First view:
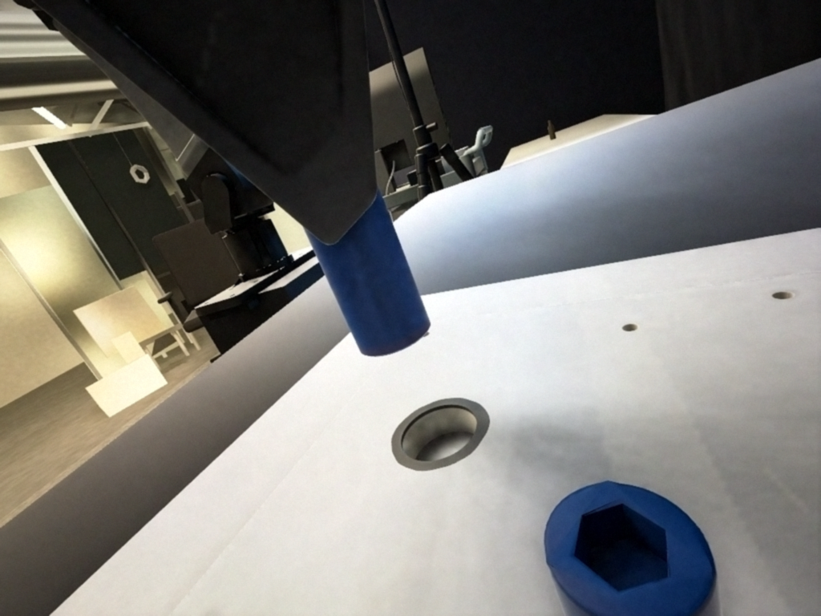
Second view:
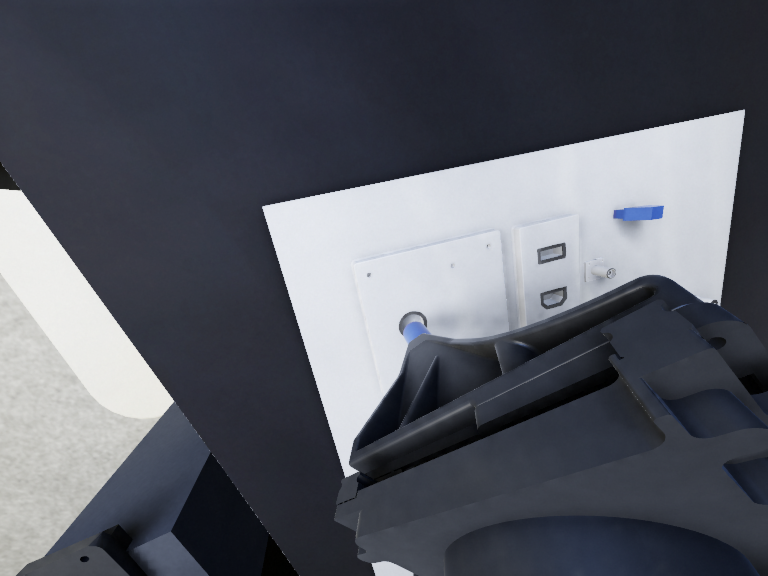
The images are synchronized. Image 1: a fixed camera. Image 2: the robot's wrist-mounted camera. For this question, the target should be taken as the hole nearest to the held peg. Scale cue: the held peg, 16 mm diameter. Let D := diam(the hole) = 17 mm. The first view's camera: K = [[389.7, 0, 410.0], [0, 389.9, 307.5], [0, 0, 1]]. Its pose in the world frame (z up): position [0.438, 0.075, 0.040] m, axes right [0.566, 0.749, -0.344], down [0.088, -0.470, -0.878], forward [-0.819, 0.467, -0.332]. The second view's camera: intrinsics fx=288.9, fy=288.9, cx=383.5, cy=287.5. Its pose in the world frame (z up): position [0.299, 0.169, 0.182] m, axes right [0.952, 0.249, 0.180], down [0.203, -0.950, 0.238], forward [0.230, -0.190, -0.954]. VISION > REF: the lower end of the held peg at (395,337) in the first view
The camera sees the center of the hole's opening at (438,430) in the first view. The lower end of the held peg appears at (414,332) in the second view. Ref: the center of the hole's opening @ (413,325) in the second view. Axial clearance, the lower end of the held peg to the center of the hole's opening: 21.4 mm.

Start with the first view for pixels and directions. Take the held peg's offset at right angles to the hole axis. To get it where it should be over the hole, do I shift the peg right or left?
right
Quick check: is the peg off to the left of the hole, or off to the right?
It's off to the left.
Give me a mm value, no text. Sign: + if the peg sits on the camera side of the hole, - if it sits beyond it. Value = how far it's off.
-6
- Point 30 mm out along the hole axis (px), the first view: (387,308)
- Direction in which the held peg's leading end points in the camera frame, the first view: [0.35, 0.88, 0.32]
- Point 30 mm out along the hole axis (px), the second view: (425,342)
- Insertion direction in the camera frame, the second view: [-0.18, -0.24, 0.95]
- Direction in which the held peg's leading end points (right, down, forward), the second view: [-0.17, -0.23, 0.96]
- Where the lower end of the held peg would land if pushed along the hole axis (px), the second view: (406,321)
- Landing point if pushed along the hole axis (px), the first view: (428,416)
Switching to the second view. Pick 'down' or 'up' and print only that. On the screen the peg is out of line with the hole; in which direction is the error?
up
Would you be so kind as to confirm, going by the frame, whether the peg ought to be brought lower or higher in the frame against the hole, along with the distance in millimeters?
Lower, 3 mm
